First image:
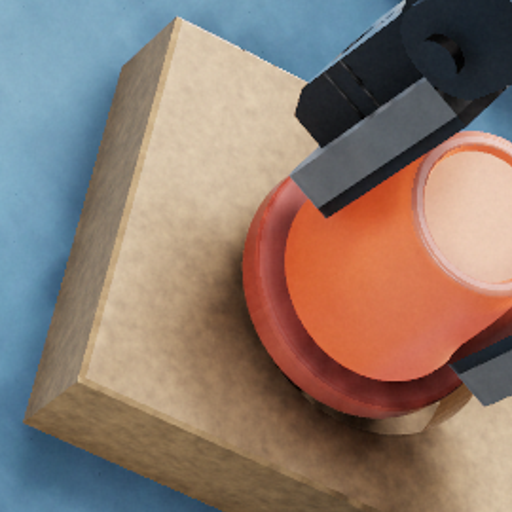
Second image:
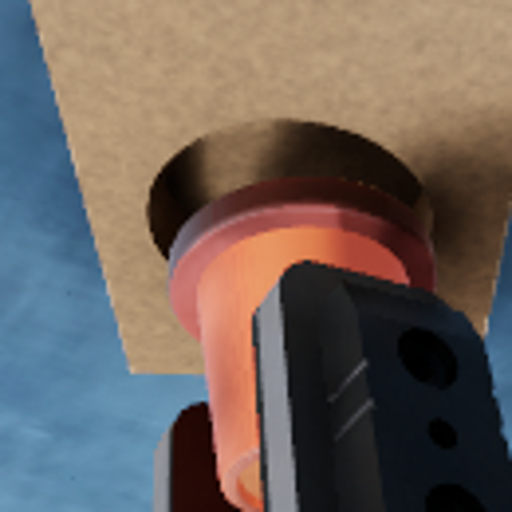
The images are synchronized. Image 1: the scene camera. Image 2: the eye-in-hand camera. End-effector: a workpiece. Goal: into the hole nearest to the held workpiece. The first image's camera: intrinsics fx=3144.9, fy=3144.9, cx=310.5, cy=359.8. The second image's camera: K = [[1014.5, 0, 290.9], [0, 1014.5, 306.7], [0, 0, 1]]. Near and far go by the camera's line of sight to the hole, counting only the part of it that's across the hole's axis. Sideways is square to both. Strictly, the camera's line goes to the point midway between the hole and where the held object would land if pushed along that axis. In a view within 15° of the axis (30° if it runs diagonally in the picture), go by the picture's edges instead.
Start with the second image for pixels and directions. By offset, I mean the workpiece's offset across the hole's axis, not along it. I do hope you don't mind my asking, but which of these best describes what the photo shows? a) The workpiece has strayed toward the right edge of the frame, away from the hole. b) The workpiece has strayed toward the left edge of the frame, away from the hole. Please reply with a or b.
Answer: a
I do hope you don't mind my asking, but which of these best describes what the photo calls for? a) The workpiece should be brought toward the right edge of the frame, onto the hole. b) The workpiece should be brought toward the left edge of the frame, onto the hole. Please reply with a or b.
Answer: b
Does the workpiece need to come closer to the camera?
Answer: Yes.
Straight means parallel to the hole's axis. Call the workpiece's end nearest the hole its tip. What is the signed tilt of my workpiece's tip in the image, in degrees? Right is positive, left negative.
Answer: -5°
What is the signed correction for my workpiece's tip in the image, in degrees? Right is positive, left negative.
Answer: 5°
